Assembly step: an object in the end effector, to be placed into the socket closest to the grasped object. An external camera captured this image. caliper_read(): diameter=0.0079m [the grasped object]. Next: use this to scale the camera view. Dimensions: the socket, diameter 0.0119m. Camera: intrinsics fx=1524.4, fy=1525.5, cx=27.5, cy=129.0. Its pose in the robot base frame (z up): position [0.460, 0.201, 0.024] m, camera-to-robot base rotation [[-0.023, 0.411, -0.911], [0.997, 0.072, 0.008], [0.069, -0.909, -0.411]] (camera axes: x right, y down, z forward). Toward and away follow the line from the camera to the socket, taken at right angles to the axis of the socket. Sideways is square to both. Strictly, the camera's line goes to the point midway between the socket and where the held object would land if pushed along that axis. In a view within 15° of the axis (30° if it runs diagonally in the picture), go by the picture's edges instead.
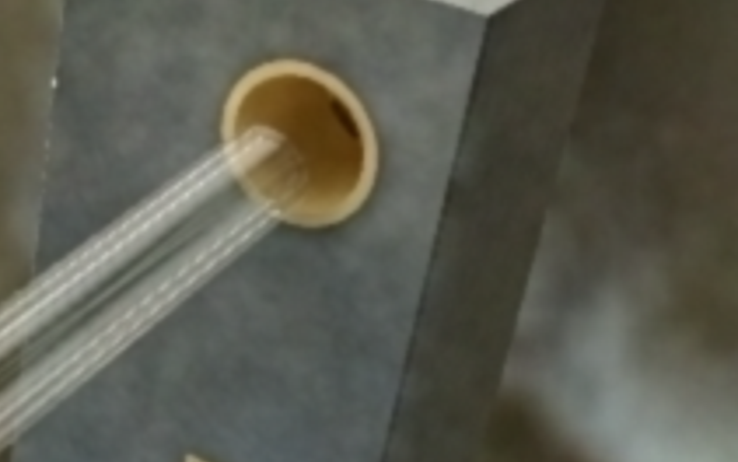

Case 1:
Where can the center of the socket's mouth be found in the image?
(296, 144)
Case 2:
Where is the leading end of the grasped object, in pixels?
(268, 167)
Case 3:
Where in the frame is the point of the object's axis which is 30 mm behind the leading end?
(36, 348)
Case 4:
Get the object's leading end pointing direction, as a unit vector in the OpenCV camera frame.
[0.65, -0.40, 0.65]
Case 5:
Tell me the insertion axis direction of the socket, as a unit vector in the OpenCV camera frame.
[0.61, -0.29, 0.74]
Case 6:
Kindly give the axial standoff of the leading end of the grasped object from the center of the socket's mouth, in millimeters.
0.7 mm
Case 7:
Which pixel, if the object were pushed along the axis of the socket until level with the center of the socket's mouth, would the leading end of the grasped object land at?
(273, 165)
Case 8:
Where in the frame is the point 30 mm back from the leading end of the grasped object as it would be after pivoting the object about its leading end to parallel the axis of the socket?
(50, 302)
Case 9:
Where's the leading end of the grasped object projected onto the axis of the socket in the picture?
(292, 147)
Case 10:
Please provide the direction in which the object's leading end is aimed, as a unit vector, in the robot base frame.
[-0.77, 0.62, 0.15]
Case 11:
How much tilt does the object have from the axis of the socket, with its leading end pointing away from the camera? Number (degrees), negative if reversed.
-8
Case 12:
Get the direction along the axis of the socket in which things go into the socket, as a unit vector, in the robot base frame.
[-0.80, 0.60, 0.00]
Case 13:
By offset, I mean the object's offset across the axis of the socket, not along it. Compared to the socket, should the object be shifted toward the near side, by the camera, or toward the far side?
Toward the near side, 3.1 mm.
